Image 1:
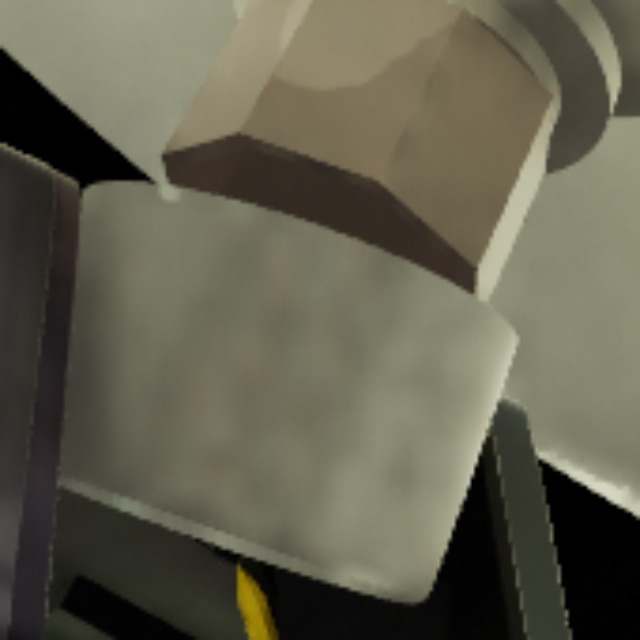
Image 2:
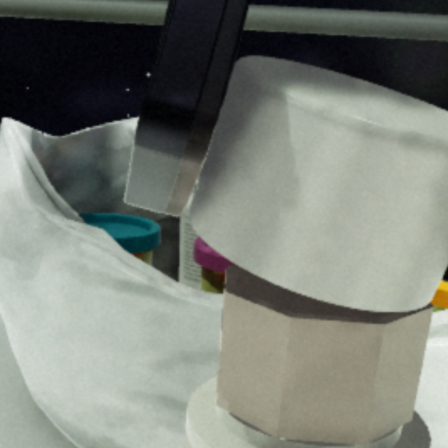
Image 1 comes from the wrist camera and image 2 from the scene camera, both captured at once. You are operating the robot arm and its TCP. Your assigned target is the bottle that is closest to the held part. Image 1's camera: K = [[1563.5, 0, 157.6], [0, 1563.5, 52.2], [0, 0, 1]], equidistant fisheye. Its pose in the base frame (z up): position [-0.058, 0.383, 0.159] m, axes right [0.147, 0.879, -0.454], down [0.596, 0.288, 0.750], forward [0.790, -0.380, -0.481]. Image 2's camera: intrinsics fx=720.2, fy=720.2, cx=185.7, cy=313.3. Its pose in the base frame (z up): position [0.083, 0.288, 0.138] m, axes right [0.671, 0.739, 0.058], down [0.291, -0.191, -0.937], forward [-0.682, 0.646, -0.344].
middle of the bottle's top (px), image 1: (318, 247)
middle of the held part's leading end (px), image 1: (297, 276)
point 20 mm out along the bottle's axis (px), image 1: (188, 499)
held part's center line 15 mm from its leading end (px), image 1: (219, 490)
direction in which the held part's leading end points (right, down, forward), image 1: [0.35, -0.89, 0.31]
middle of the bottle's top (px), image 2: (323, 284)
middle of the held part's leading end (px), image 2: (310, 246)
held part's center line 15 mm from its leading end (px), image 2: (357, 123)
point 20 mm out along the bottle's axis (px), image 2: (346, 108)
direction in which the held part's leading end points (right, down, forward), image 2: [-0.26, 0.85, 0.45]
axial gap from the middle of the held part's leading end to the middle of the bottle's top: 3.9 mm
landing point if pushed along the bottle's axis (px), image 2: (306, 277)
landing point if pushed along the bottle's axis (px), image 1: (321, 228)
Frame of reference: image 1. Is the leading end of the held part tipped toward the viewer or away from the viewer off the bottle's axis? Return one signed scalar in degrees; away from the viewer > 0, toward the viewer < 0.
-12
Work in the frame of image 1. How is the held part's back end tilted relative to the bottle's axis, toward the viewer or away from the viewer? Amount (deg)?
away, 12 degrees
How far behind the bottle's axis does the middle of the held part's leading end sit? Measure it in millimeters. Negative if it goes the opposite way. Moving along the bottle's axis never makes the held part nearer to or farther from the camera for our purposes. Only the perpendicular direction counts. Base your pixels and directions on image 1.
-2.8
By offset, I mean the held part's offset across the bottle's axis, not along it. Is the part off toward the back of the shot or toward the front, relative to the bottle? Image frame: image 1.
Toward the front
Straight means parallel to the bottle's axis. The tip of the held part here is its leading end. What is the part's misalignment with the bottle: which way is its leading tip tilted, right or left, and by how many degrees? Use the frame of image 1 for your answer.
Left, 7 degrees
